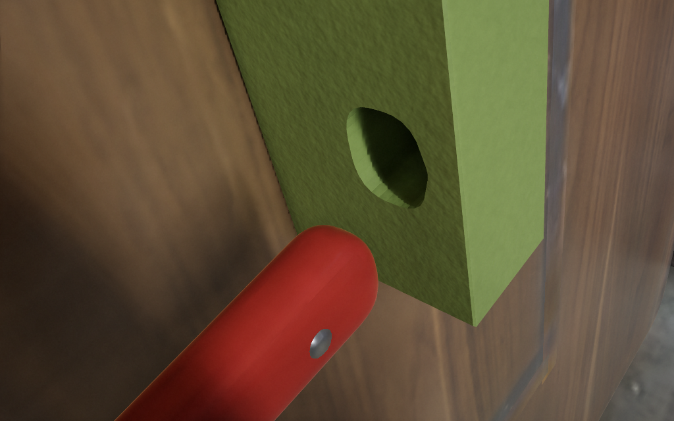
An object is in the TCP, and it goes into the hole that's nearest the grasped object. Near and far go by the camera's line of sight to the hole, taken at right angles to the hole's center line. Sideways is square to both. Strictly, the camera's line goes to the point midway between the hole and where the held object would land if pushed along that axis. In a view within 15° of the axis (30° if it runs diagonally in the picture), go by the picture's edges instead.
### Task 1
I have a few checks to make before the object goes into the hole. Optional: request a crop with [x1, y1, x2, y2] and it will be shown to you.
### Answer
[210, 1, 630, 421]
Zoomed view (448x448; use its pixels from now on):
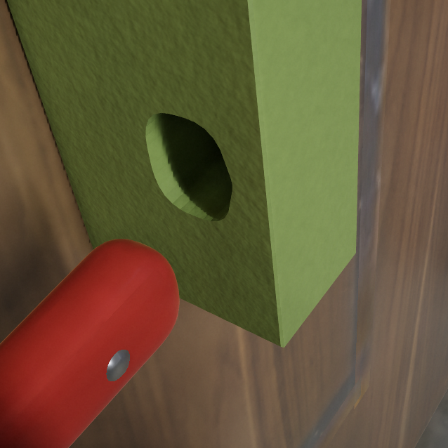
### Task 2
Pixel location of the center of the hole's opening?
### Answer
x=187, y=169
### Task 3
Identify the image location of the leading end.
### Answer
x=157, y=265
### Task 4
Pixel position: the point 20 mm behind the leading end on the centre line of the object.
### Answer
x=61, y=368
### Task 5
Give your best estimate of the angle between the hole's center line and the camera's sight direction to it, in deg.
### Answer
54.2°
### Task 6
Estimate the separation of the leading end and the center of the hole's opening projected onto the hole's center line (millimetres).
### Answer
17 mm
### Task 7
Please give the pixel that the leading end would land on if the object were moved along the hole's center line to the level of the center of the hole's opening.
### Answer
x=224, y=197
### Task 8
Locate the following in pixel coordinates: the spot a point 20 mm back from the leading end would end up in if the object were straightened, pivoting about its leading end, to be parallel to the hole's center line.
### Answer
x=58, y=366
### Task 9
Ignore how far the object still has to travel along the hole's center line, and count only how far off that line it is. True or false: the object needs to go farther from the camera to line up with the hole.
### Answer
True
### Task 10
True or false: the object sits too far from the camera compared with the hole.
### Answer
False
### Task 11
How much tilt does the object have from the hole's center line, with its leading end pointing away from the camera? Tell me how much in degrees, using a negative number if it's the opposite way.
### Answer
0.6
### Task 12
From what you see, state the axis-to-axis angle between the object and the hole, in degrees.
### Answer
1.3°
